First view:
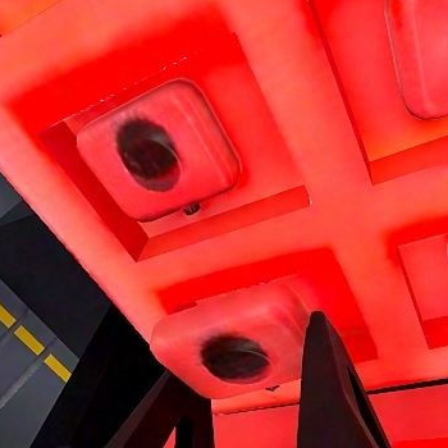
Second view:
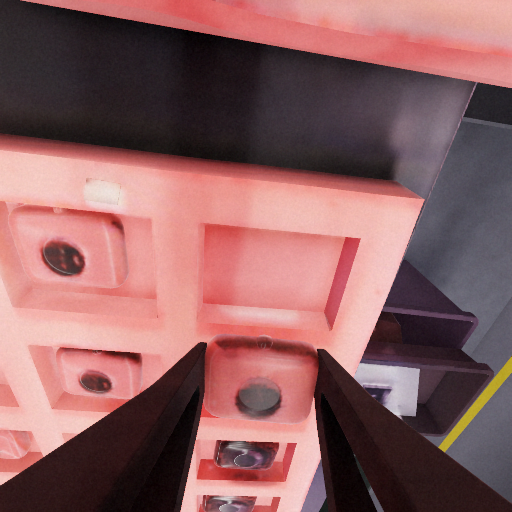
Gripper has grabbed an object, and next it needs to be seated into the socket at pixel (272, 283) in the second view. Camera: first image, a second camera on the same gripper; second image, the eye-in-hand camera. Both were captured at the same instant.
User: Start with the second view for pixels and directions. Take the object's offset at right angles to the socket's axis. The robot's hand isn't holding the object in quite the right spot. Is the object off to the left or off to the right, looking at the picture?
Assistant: It's off to the left.
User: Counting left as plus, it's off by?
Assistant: 8 mm
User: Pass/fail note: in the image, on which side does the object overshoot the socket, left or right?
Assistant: Left
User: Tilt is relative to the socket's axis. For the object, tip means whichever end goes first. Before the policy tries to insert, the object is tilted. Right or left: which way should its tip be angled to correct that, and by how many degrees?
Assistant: Left, 2 degrees
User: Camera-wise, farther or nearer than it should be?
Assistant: Farther
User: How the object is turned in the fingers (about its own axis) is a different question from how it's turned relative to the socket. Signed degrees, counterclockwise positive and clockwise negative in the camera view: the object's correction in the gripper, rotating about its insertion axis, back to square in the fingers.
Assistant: 3°
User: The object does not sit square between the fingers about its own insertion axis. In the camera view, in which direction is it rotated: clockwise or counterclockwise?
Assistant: Clockwise
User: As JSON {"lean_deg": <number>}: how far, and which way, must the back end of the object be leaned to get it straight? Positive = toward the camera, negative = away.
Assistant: {"lean_deg": -8}
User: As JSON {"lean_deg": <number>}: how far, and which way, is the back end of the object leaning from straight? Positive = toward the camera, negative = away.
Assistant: {"lean_deg": 8}
